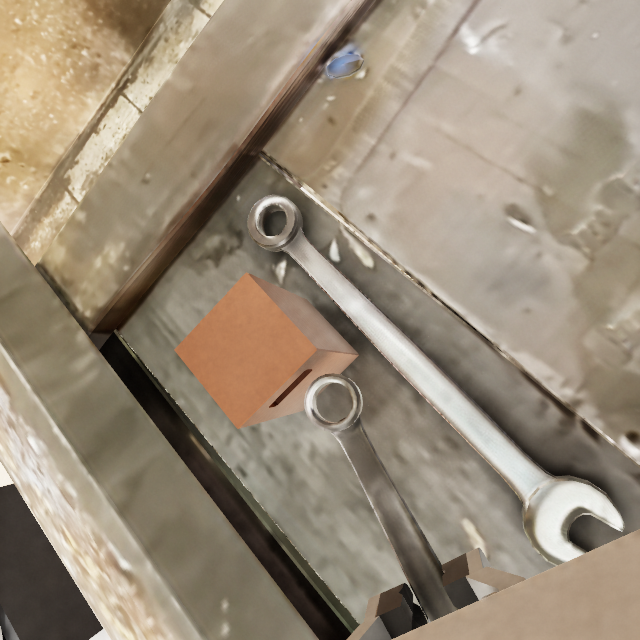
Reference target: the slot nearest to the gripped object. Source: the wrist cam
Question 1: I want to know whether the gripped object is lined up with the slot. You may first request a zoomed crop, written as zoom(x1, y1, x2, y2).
zoom(230, 250, 530, 550)
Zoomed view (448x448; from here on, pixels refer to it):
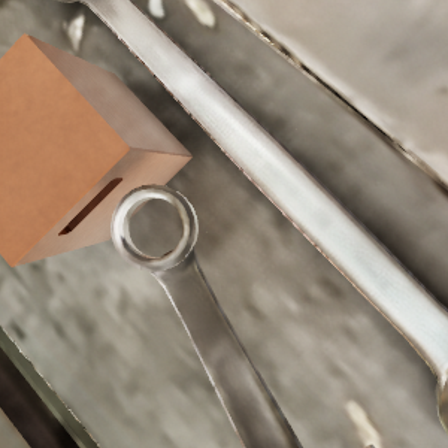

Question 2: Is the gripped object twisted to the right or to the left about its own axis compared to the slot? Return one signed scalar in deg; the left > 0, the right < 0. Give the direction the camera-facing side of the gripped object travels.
-6.9

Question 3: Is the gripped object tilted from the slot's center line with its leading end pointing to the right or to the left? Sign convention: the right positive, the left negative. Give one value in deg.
13.7

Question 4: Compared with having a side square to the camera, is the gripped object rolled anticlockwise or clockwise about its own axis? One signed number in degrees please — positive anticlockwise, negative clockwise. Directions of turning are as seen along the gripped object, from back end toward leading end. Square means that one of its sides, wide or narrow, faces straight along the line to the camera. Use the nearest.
8.5

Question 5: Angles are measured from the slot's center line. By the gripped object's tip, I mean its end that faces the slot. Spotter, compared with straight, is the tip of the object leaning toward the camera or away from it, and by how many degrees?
Toward the camera, 2.0°

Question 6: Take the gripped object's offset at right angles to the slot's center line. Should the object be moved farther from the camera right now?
Yes

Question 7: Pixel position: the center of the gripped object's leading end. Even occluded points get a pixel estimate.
x=134, y=190

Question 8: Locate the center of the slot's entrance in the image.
x=90, y=206

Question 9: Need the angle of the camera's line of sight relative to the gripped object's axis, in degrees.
81.3

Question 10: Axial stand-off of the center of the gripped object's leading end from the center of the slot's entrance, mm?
7.1 mm

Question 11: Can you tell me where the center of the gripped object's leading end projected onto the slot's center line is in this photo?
x=107, y=225

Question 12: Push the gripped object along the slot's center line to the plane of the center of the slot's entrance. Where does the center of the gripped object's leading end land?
x=117, y=170
